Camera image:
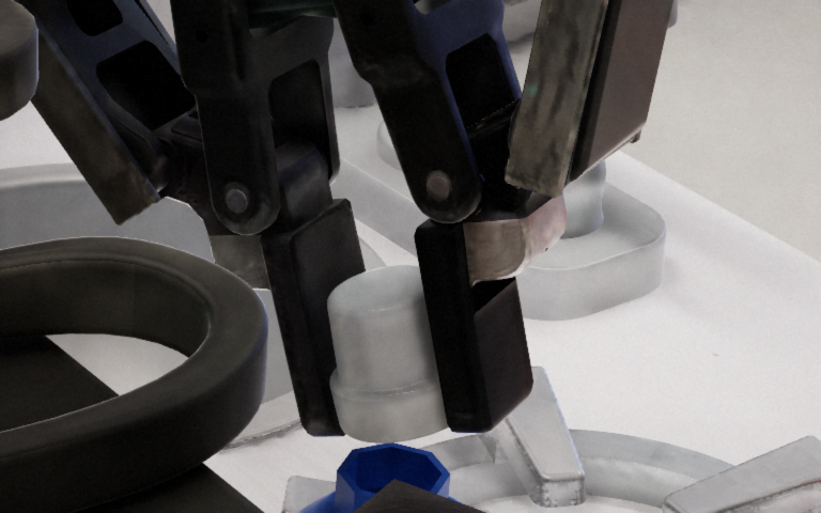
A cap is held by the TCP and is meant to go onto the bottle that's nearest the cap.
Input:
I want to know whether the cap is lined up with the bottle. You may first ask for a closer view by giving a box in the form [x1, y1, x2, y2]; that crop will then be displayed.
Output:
[210, 133, 590, 513]
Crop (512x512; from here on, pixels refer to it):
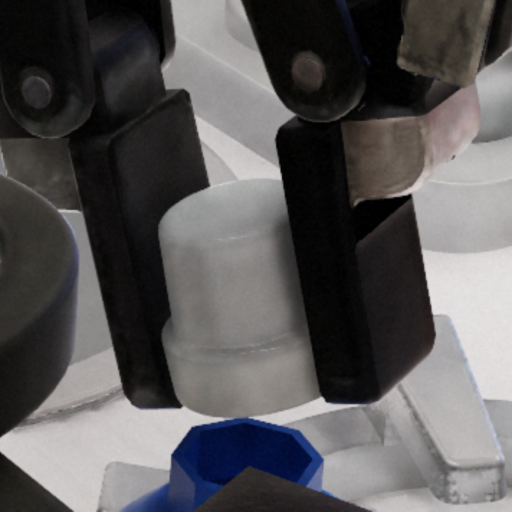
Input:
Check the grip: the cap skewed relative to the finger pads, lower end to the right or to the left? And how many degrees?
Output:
2° left
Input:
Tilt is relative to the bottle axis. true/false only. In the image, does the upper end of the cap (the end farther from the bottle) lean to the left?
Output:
true
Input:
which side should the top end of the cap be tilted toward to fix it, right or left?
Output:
right
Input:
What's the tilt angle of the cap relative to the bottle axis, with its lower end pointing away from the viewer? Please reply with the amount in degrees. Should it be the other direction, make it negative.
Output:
-5
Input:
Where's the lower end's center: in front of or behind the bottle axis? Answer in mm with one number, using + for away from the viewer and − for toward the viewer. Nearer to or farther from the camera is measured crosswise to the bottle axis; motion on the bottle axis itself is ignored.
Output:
0
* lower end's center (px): (270, 373)
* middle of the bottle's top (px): (247, 456)
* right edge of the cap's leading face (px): (365, 356)
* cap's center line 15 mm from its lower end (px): (245, 269)
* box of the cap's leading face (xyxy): [175, 329, 365, 420]
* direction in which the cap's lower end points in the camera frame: [0.21, 0.90, 0.37]
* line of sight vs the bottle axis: 58°
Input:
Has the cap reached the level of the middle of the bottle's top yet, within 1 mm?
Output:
no
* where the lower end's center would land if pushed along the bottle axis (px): (264, 458)
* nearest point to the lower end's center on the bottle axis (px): (253, 371)
